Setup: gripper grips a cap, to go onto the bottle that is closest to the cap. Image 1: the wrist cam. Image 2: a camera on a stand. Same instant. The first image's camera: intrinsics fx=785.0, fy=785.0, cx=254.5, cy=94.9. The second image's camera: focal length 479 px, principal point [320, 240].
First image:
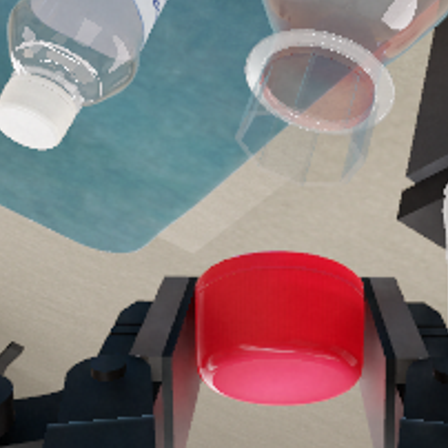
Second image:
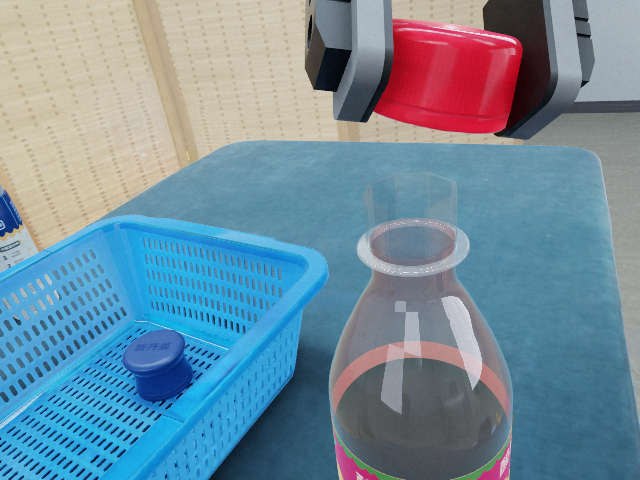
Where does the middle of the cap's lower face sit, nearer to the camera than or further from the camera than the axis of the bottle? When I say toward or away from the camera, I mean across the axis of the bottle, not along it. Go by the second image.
nearer
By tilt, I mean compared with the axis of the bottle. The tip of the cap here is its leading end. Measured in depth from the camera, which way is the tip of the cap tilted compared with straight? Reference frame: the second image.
Toward the camera
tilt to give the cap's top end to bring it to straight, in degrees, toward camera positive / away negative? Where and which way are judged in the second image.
+4°
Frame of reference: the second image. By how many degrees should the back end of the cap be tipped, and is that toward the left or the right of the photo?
14°, toward the left.
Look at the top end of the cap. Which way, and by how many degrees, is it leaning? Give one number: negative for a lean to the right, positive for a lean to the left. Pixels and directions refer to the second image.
-14°
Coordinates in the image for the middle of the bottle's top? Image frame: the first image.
[299, 149]
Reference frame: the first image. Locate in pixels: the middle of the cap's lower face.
[279, 288]
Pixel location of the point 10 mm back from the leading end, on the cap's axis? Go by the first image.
[279, 339]
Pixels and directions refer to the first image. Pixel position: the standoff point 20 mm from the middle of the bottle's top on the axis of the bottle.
[272, 236]
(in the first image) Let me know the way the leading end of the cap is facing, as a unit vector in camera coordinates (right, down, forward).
[0.02, -0.78, 0.63]
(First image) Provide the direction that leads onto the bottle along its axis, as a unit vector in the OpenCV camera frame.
[0.27, -0.75, 0.61]
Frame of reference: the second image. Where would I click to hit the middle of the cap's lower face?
[431, 113]
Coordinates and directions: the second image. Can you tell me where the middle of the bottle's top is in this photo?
[410, 189]
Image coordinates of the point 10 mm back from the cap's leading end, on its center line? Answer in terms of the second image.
[443, 66]
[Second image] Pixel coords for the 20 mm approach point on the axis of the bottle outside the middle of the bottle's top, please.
[407, 116]
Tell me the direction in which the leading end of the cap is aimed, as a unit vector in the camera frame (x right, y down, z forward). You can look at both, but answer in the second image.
[-0.13, 0.88, 0.46]
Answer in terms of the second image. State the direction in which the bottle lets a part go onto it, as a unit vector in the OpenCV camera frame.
[0.12, 0.87, 0.48]
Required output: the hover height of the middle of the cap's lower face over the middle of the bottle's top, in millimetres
23
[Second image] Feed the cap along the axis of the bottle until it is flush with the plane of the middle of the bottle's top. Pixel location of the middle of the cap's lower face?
[433, 208]
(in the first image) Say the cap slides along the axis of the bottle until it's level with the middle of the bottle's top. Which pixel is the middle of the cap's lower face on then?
[308, 188]
